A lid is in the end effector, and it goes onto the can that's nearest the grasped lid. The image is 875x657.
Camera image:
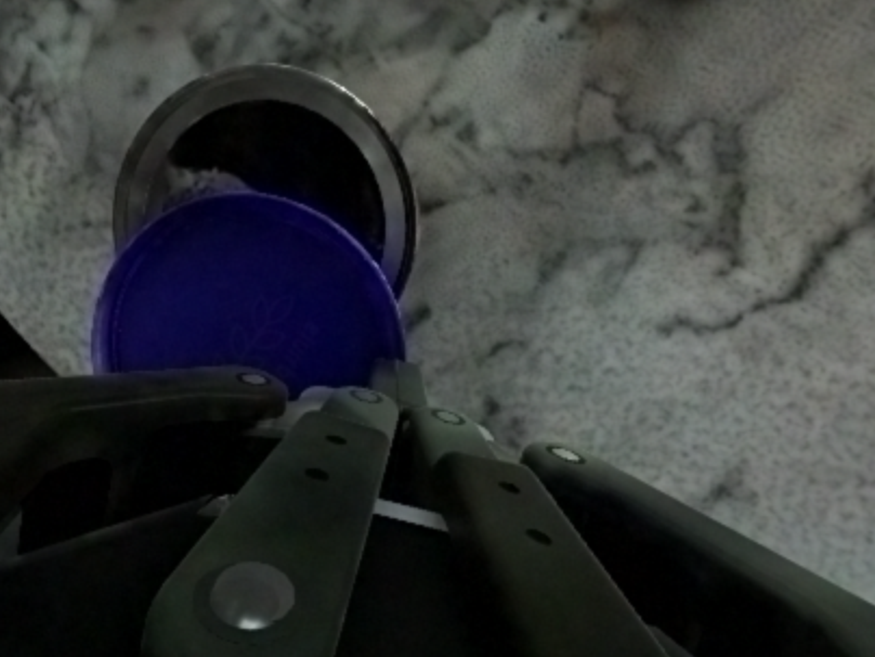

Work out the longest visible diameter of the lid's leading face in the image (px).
309 px
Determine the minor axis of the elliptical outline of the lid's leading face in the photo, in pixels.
288 px
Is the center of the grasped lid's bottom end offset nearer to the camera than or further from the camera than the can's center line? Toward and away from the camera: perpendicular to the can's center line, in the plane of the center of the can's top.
further
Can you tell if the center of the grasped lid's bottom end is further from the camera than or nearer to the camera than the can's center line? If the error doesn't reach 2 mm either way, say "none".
further
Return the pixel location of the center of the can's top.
(255, 229)
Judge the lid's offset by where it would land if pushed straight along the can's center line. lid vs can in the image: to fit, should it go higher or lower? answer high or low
high
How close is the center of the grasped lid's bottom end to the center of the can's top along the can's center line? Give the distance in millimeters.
2 mm
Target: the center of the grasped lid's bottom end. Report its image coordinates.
(250, 354)
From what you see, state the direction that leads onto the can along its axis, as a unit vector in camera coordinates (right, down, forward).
[0.19, -0.13, 0.97]
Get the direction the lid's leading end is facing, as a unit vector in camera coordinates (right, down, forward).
[0.20, -0.11, 0.97]
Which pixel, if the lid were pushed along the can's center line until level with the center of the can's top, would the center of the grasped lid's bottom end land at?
(252, 352)
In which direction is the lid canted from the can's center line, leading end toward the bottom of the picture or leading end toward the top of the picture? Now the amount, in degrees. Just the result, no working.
down, 2°
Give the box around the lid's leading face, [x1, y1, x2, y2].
[111, 197, 404, 502]
